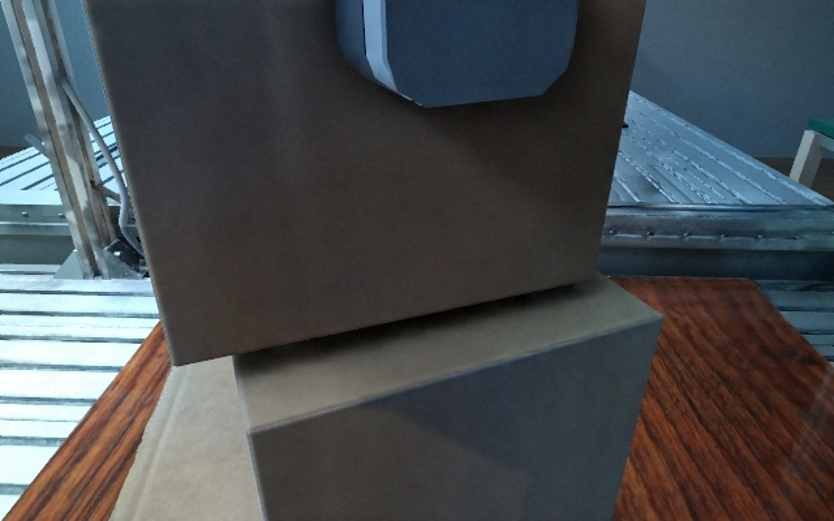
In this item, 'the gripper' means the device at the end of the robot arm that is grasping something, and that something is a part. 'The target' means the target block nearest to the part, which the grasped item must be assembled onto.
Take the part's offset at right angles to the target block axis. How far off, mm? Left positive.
8.8 mm
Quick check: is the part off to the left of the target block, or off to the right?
It's off to the left.
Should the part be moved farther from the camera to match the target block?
No
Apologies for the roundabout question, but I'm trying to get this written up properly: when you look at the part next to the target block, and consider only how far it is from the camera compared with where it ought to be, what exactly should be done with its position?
Move it closer to the camera
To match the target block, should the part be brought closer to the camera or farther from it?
Closer
